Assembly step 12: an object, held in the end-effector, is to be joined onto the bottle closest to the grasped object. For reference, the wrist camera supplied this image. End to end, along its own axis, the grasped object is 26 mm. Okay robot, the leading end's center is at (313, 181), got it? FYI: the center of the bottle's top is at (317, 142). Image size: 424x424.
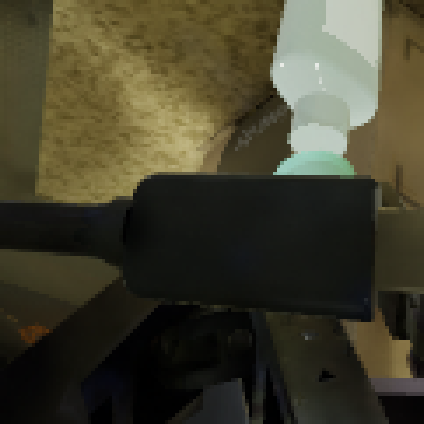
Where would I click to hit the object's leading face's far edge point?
(311, 212)
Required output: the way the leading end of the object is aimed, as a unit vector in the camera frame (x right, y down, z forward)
[0.00, -0.57, 0.82]
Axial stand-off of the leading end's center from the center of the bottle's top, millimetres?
23.2 mm
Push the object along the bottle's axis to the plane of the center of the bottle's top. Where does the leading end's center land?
(321, 117)
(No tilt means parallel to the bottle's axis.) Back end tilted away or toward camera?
toward
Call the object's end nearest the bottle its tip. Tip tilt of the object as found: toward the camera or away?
As found, the tip is tilted 13.6° away from the camera.
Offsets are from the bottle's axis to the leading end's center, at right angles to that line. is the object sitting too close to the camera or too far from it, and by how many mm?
too close to the camera, 12.0 mm
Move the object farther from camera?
Yes
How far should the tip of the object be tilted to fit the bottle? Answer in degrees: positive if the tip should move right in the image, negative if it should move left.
+12.8°
